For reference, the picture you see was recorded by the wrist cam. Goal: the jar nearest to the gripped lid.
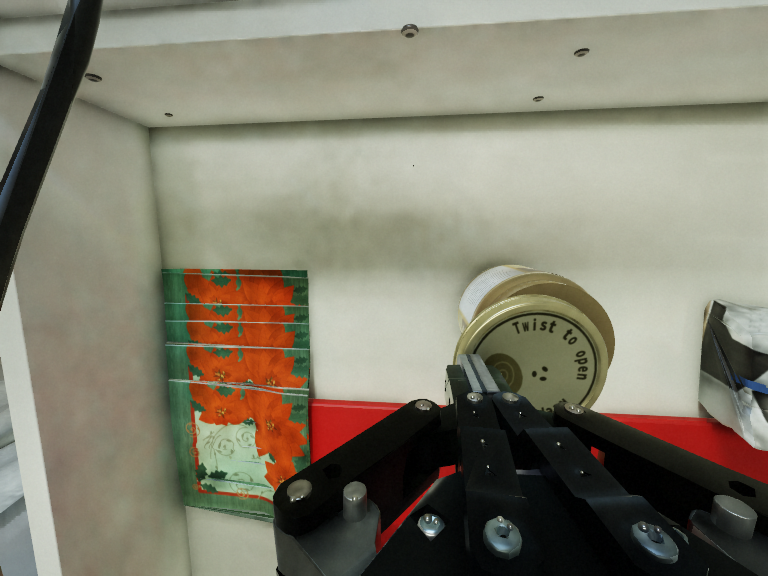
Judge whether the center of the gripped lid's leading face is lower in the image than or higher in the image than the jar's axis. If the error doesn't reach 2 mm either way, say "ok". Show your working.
Leading end at (525, 364), jar at (547, 346)
Gap along the axis ≈ 8.0 mm
Pushed straight on, it lands at (520, 358)
Its miss has a component of 13.5 px down in the image
Scale that way ≈ 1.85 px/mm
Offset = 13.5 / 1.85 = 7.3 mm
Answer: lower
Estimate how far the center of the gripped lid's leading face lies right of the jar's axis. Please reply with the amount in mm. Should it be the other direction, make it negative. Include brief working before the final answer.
Leading end at (525, 364), jar at (547, 346)
Gap along the axis ≈ 8.0 mm
Pushed straight on, it lands at (520, 358)
Its miss has a component of 25.7 px left
Scale that way ≈ 1.99 px/mm
Offset = 25.7 / 1.99 = 12.9 mm
Answer: -12.9
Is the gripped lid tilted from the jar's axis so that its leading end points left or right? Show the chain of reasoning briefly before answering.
Leading end at (525, 364)
10 mm back along its center line: (533, 373)
If it were straight, that would be at (532, 371)
The difference has a component of 1.3 px right
At about 2.19 px/mm, that's 1.3 / 2.19 = 0.6 mm
Its back end leans asin(0.6 / 10) = 3° that way, so its leading end points left
Answer: left
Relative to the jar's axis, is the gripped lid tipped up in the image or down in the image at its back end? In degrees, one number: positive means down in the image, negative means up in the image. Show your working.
Leading end at (525, 364)
10 mm back along its center line: (533, 373)
If it were straight, that would be at (532, 371)
The difference has a component of 1.9 px down in the image
At about 2.02 px/mm, that's 1.9 / 2.02 = 0.9 mm
Its back end leans asin(0.9 / 10) = 5° that way, so its leading end points up in the image
Answer: 5
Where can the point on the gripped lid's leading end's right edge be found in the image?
(600, 364)
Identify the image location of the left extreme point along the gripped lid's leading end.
(452, 363)
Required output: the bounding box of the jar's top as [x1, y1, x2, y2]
[482, 282, 615, 406]
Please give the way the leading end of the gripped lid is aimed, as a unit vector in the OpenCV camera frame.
[0.04, -0.23, 0.97]
